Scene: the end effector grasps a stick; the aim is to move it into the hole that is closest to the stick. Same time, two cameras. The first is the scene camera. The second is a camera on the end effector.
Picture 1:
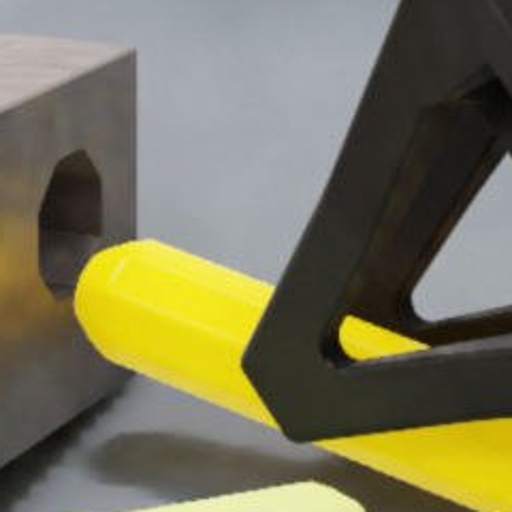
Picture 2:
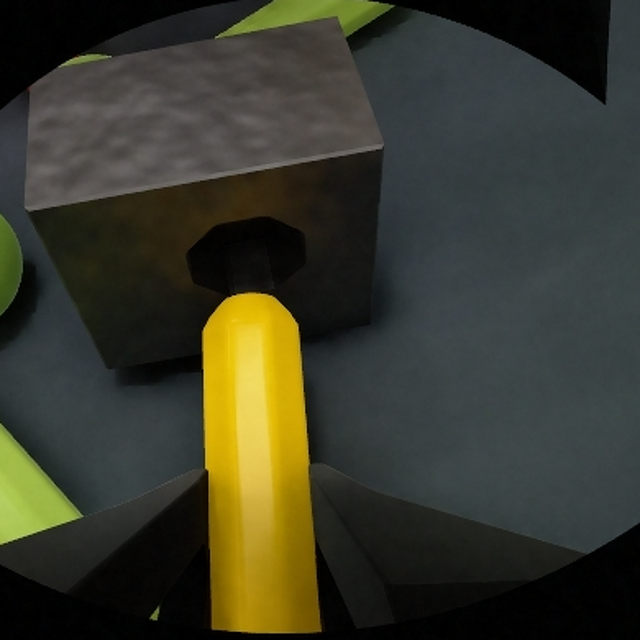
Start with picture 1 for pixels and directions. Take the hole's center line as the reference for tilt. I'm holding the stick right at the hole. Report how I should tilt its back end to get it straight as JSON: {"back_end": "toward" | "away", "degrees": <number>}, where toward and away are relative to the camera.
{"back_end": "away", "degrees": 3}
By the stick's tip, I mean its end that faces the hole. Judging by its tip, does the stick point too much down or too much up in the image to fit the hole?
up
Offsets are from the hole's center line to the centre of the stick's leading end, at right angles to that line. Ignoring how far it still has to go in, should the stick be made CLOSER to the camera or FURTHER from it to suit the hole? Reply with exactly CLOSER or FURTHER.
CLOSER
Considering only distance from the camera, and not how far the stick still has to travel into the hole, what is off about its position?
It is too far from the camera
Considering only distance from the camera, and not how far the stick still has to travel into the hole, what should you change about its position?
Move it closer to the camera
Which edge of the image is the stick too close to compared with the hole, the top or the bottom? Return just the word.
bottom
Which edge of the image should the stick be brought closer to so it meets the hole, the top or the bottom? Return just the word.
top
